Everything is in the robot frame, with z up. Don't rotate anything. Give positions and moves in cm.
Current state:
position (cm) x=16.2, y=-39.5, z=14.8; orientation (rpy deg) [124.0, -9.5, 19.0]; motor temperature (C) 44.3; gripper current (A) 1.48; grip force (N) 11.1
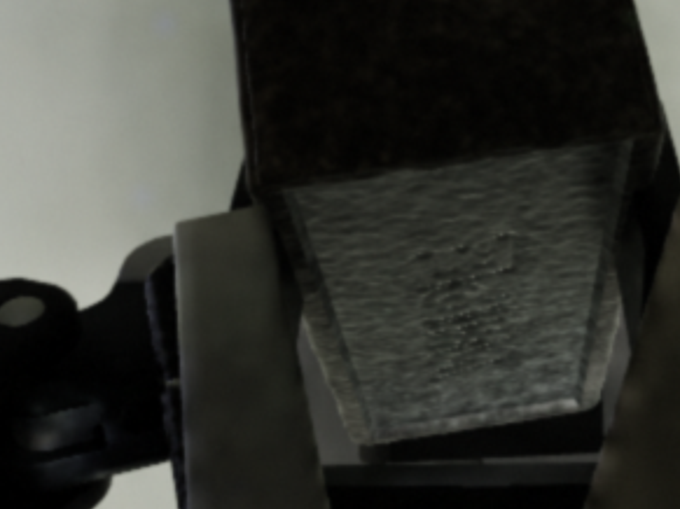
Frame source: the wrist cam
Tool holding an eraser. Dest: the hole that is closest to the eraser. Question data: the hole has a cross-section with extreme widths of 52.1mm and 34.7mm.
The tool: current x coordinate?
16.2
